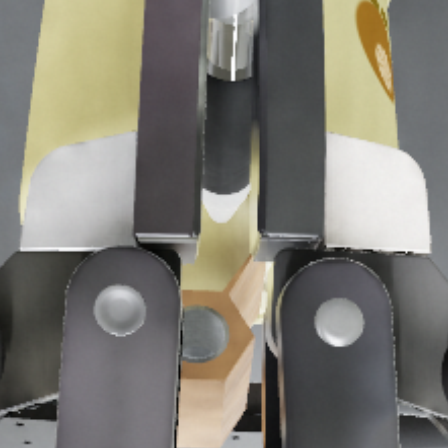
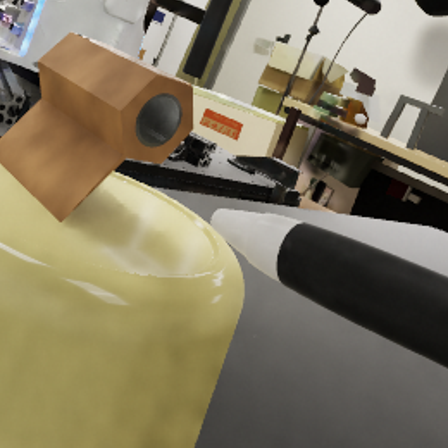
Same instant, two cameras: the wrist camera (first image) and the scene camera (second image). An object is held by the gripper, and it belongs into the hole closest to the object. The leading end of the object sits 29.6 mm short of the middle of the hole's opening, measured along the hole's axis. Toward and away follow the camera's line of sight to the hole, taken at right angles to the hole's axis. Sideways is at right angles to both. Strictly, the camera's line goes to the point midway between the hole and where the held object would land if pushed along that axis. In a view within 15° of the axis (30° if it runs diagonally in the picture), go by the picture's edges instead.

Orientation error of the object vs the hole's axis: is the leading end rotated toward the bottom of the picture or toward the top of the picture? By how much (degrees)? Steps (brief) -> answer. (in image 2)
Leading end at (217, 219)
30 mm back along its center line: (355, 280)
If it were straight, that would be at (347, 309)
The difference has a component of 29.5 px toward the top of the picture
At about 6.85 px/mm, that's 29.5 / 6.85 = 4.3 mm
Its tail end leans asin(4.3 / 30) = 8° that way, so its leading end points toward the bottom of the picture
=> down, 8 degrees

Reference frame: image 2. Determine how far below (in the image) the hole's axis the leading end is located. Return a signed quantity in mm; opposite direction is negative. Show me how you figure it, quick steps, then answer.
Leading end at (217, 219), hole at (159, 120)
Gap along the axis ≈ 29.6 mm
Pushed straight in, it lands at (130, 158)
Its miss has a component of 47.4 px toward the bottom of the picture
Scale that way ≈ 4.56 px/mm
Offset = 47.4 / 4.56 = 10.4 mm
=> 10.4
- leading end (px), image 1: (220, 212)
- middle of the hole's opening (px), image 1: (196, 333)
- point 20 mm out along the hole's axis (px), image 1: (197, 286)
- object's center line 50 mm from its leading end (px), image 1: (230, 61)
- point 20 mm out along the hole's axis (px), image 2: (216, 153)
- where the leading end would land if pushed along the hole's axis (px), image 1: (216, 291)

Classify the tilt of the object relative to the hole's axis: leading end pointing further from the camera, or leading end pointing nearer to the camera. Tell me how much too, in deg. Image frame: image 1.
further, 9 degrees

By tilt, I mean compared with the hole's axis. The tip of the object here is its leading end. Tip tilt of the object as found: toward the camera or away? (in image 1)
As found, the tip is tilted 9° away from the camera.
